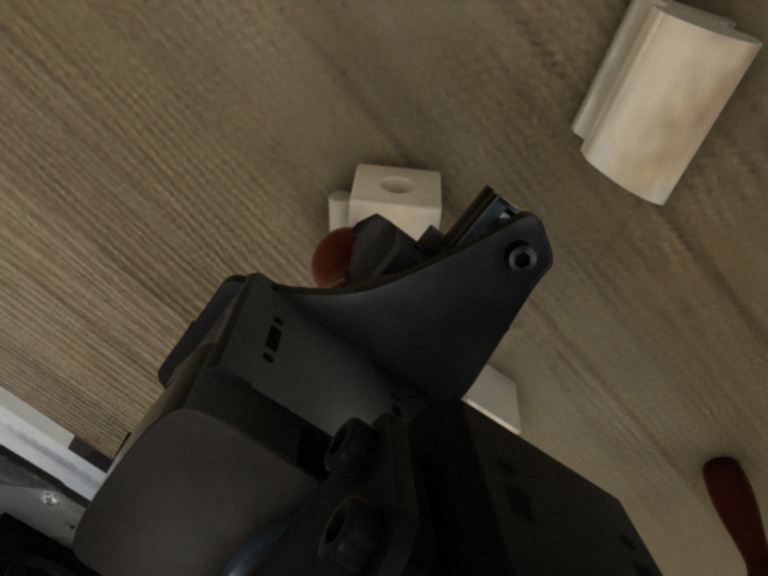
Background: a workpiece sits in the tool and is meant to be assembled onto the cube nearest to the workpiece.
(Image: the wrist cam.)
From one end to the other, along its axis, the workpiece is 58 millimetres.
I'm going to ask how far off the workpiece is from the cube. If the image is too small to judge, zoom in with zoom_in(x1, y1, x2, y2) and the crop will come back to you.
zoom_in(190, 80, 450, 340)
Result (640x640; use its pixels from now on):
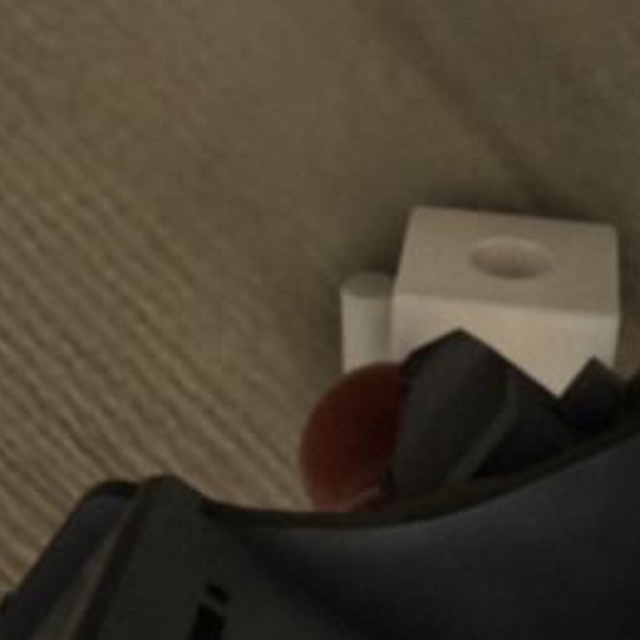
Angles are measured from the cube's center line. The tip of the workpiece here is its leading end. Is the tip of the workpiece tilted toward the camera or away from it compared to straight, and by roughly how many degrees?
Away from the camera, 13.9°
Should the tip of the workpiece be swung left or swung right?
It should be swung right.
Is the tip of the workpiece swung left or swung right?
It's swung left.
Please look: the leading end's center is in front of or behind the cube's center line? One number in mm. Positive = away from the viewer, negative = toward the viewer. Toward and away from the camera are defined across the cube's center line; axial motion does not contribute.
2.3
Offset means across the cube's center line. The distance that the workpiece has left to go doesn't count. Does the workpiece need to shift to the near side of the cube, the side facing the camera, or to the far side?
near
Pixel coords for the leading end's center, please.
[389, 439]
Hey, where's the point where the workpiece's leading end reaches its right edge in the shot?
[473, 448]
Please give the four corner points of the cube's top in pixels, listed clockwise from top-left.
[391, 297], [617, 321], [592, 496], [382, 474]
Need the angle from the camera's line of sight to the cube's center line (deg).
32.8°
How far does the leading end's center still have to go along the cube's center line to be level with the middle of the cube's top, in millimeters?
10.1 mm
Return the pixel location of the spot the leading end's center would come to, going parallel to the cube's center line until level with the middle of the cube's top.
[397, 398]
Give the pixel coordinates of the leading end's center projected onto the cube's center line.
[490, 442]
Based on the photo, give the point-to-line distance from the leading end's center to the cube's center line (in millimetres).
13.5 mm
